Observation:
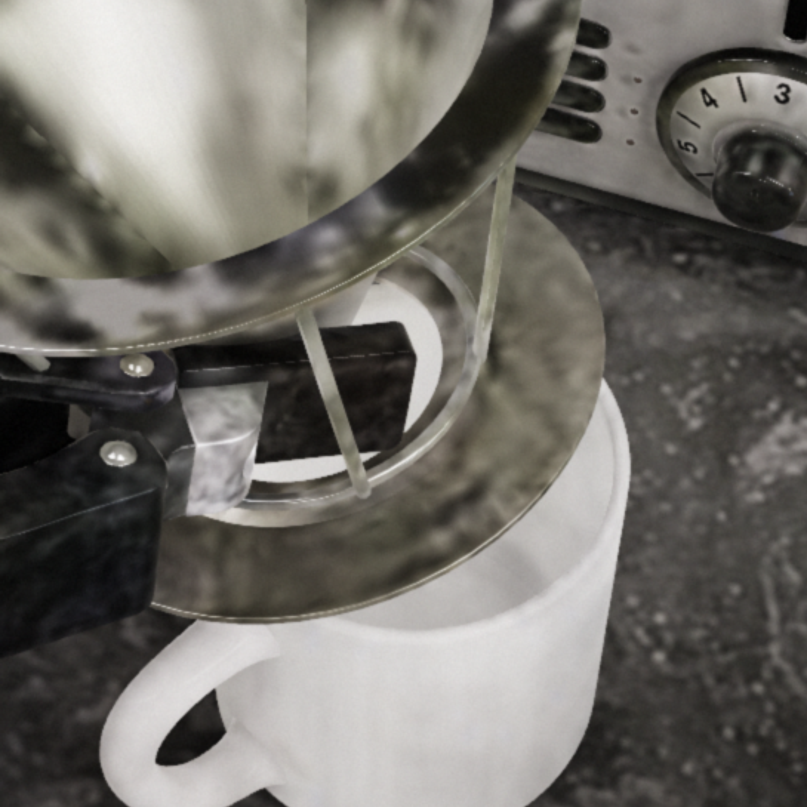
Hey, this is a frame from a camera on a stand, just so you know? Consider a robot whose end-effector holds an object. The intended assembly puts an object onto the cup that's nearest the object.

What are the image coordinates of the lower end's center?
(310, 381)

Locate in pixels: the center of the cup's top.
(413, 452)

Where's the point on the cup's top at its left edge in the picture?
(193, 449)

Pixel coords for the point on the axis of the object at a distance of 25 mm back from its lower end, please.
(273, 282)

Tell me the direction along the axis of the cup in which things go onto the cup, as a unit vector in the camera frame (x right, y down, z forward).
[-0.04, 0.58, 0.81]

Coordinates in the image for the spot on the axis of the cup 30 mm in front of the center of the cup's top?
(416, 355)

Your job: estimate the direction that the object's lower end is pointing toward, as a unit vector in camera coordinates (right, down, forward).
[0.20, 0.64, 0.74]

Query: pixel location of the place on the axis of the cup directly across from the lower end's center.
(417, 331)

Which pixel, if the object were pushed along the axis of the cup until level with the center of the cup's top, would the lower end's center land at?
(312, 500)

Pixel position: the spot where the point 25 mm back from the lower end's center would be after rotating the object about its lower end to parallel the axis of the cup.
(309, 292)

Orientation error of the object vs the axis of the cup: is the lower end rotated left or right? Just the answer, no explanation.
Right

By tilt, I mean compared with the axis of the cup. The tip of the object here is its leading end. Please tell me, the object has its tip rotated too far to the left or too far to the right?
Too far to the right.

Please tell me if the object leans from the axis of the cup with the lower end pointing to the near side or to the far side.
Near side

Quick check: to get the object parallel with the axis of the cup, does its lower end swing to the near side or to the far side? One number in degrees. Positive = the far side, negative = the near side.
6

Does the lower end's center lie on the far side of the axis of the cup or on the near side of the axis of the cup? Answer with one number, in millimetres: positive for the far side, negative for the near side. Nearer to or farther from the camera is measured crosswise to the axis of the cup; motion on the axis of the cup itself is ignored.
-10.6
